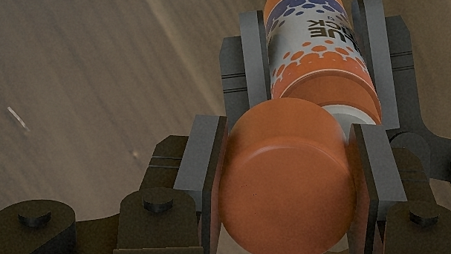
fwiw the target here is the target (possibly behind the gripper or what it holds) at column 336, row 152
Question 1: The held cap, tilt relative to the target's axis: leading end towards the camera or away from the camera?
away

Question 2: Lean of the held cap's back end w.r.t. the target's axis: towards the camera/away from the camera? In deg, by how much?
8 deg towards

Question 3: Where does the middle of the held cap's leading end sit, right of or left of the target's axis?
left

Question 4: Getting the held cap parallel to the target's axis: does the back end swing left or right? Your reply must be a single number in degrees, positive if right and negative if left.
3

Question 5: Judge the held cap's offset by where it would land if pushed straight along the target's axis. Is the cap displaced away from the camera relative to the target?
No

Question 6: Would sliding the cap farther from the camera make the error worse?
No

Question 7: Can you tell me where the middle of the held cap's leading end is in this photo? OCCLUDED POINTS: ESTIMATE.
[287, 155]

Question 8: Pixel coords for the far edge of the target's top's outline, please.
[343, 192]

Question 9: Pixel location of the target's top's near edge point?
[328, 110]

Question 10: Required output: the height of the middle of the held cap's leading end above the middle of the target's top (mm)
8.6

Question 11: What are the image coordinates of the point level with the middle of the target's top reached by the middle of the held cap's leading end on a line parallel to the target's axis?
[284, 137]
